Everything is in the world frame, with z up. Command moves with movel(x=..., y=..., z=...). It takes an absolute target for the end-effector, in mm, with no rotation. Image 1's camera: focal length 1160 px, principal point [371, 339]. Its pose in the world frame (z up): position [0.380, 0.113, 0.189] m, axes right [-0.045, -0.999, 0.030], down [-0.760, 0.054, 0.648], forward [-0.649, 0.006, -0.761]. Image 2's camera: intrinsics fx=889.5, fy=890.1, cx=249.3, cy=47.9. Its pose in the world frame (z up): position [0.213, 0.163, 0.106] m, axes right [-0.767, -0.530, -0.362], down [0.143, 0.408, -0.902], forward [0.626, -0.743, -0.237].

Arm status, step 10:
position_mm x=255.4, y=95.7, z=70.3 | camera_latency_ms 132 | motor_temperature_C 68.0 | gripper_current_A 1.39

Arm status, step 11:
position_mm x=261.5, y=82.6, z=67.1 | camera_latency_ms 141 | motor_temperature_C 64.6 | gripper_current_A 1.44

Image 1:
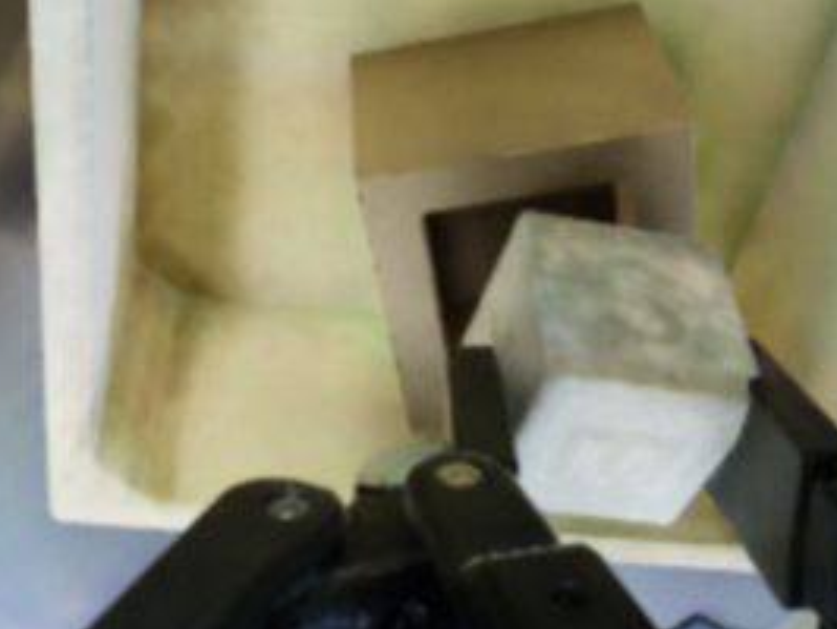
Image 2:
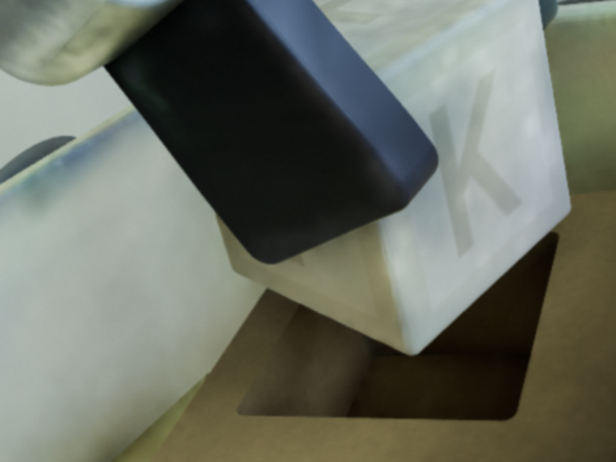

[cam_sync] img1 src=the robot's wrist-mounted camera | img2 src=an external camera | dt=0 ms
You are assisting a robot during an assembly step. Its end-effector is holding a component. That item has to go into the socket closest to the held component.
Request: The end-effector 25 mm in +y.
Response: movel(x=261.5, y=107.6, z=67.1)

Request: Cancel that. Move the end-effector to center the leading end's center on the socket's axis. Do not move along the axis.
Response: movel(x=260.0, y=88.8, z=67.1)
